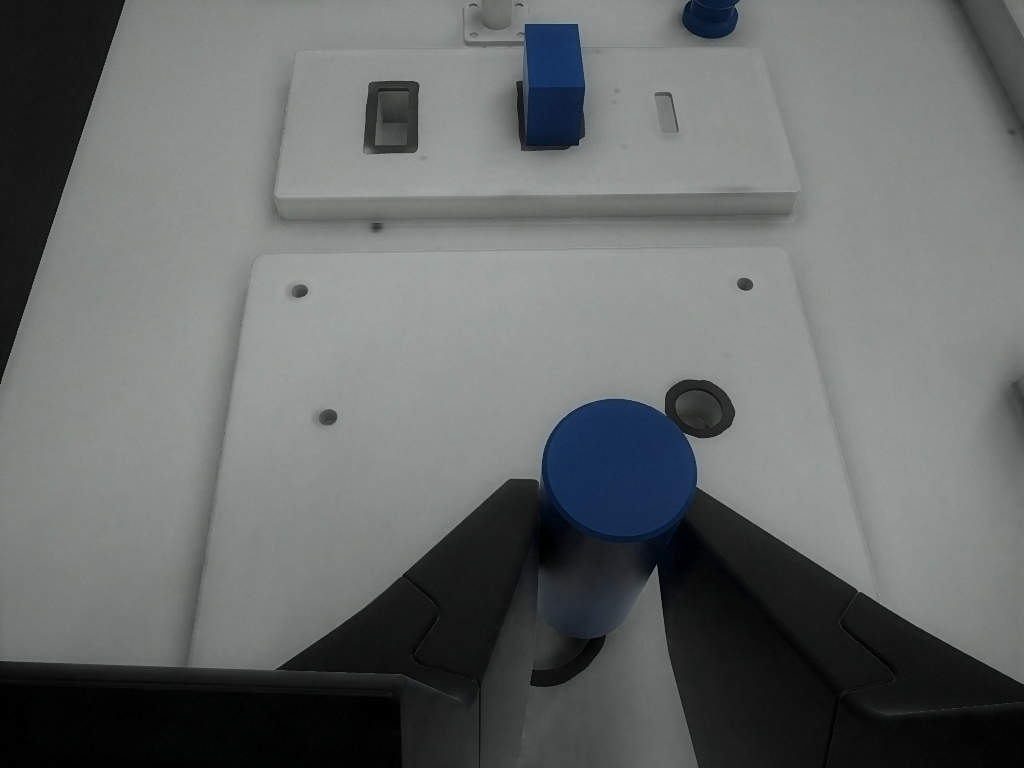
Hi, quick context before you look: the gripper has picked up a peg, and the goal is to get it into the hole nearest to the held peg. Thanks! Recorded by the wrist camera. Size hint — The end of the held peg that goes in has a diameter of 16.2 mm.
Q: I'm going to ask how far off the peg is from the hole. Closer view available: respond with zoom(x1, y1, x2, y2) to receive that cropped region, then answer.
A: zoom(340, 368, 740, 768)
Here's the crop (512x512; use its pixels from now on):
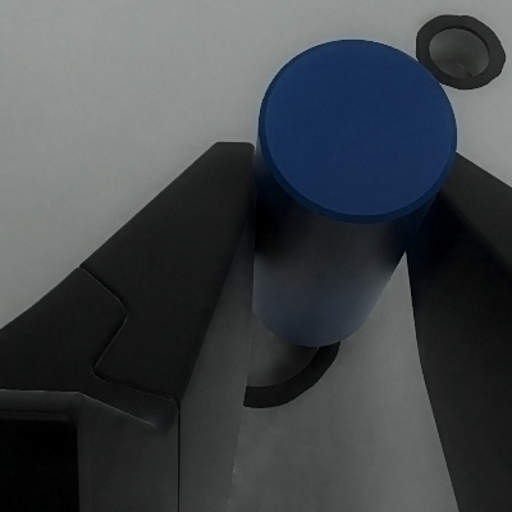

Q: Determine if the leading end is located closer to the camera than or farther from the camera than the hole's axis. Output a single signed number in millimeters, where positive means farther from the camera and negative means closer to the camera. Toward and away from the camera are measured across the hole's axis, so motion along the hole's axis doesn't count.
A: 4

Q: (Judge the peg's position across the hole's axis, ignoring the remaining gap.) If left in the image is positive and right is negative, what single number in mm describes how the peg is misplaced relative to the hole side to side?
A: -6 mm

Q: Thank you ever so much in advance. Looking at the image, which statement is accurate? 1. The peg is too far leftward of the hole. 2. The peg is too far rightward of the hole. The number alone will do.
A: 2

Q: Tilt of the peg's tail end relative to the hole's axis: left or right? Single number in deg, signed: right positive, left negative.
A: 0

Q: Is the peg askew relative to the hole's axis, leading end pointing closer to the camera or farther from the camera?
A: Farther
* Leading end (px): (311, 279)
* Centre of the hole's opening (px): (256, 317)
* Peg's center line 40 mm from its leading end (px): (344, 165)
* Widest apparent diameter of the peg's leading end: 136 px
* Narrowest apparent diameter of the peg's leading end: 130 px
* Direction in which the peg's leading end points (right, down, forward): [0.00, 0.46, 0.89]
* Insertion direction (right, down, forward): [-0.02, 0.52, 0.85]
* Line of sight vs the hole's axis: 17 degrees
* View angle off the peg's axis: 15 degrees
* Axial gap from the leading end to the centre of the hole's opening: 7 mm
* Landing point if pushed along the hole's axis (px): (305, 298)
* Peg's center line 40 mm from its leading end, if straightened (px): (351, 136)
